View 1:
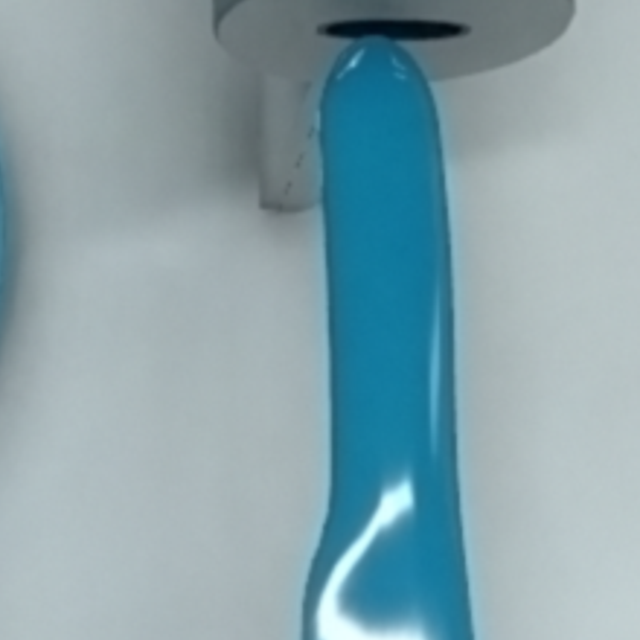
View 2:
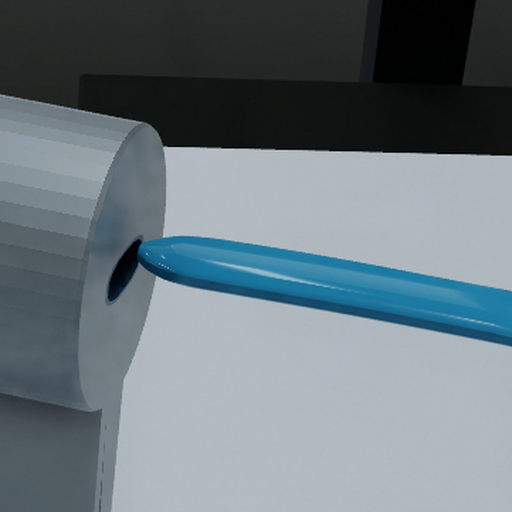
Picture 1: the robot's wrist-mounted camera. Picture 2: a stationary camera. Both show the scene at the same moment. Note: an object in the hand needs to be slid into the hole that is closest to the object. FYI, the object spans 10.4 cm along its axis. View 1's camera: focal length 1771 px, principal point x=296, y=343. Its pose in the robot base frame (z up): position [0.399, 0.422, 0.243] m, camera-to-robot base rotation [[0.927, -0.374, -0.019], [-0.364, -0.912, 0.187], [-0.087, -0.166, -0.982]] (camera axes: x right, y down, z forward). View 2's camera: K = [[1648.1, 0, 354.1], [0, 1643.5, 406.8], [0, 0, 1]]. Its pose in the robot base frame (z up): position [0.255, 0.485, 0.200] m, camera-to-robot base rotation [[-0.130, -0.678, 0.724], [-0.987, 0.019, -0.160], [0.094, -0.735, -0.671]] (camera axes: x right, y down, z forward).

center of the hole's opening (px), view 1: x=393, y=30
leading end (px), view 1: x=374, y=39
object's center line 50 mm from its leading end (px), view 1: x=398, y=554
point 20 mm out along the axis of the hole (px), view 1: x=403, y=224
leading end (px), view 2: x=140, y=251
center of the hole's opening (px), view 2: x=125, y=269
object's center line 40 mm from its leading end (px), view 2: x=468, y=310
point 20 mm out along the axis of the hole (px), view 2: x=283, y=302
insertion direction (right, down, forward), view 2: [-0.97, -0.21, 0.09]
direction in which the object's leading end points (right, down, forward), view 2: [-0.98, -0.18, 0.11]
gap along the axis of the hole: 0.003 m
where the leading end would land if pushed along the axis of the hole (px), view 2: x=120, y=247
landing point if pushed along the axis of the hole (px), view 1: x=373, y=14
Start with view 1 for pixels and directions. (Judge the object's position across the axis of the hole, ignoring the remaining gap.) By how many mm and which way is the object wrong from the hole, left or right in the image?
2 mm left
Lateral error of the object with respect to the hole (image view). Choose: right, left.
Left
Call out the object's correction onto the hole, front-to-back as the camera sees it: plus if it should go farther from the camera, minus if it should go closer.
+5 mm
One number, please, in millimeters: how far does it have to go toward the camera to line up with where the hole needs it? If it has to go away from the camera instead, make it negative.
-5 mm
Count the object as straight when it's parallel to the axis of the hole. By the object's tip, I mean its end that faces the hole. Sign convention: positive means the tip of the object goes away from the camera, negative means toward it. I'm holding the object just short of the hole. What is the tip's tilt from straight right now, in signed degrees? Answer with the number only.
2
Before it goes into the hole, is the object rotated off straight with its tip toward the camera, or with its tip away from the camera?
It's rotated with its tip away from the camera.
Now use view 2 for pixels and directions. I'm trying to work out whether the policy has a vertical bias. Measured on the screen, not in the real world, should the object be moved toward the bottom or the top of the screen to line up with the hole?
Bottom
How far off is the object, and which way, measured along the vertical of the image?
3 mm toward the top
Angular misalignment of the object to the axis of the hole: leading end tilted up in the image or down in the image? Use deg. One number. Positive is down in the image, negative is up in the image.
1
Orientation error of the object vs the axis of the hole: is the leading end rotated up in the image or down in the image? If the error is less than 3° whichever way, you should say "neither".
neither
